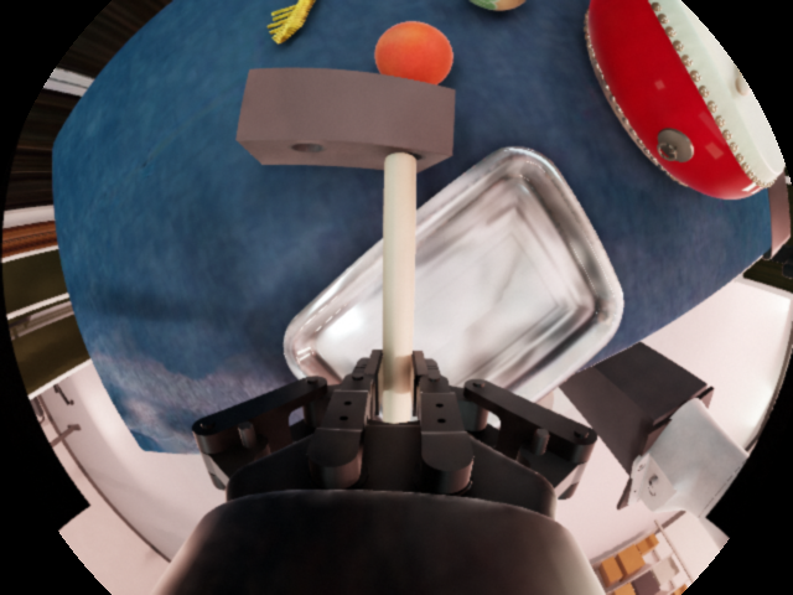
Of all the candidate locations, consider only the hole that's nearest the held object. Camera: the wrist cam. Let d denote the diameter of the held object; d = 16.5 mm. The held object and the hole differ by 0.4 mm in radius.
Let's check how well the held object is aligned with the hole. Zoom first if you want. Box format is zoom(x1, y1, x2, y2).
zoom(310, 100, 470, 260)
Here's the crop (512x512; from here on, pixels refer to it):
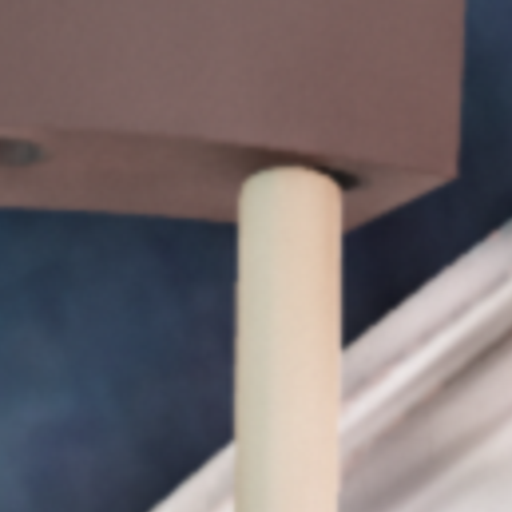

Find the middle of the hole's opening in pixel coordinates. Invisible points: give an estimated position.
(311, 179)

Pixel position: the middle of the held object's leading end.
(290, 177)

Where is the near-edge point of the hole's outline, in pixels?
(312, 166)

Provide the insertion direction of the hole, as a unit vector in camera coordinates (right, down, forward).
[0.07, -0.97, -0.24]

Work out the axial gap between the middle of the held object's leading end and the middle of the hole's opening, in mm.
2 mm

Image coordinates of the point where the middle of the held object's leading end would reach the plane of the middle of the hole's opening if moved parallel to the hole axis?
(291, 164)

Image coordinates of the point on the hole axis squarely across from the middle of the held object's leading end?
(310, 191)

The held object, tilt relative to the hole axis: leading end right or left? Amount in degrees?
left, 3°

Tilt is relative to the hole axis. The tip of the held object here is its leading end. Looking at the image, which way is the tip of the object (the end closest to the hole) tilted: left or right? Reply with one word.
left

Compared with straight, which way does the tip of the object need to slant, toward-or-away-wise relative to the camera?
Toward the camera

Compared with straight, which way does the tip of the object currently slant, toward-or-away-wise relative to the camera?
Away from the camera

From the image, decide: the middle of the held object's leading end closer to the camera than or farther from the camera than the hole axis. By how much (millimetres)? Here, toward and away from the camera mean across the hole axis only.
Unclear from this view: somewhere between 13 mm closer and 1 mm closer. I'd look again from closer, or from another side.

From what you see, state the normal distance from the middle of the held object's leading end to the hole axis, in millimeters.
10 mm
